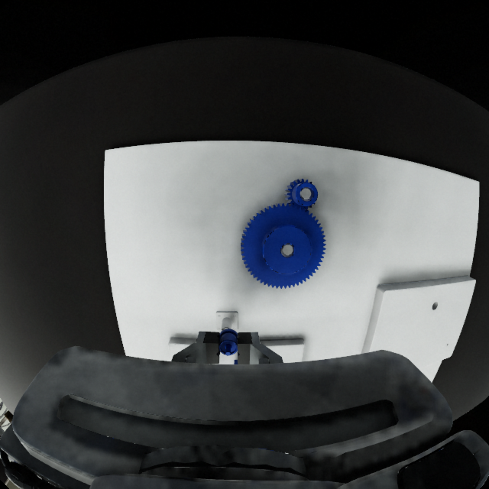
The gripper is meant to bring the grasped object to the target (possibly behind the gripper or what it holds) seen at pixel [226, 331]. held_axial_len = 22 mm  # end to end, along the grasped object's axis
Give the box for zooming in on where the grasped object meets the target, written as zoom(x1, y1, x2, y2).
zoom(180, 290, 280, 390)
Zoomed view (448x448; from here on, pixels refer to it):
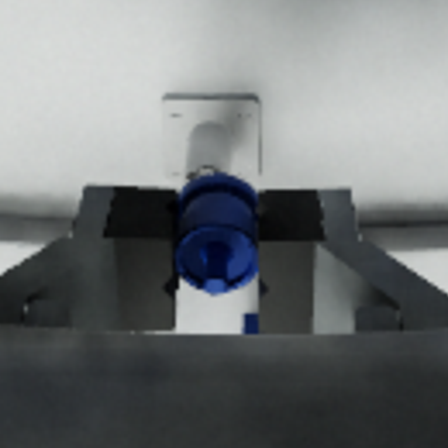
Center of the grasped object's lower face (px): (218, 209)
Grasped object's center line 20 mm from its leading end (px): (215, 278)
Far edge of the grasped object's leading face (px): (215, 245)
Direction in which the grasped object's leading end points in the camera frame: [-0.04, -0.16, 0.99]
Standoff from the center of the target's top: 5 mm
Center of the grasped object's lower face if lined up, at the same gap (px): (205, 200)
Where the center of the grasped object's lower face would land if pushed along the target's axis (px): (220, 193)
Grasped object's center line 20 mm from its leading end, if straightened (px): (213, 281)
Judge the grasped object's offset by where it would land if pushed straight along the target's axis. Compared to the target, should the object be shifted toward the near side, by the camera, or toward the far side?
Toward the near side, 1 mm.
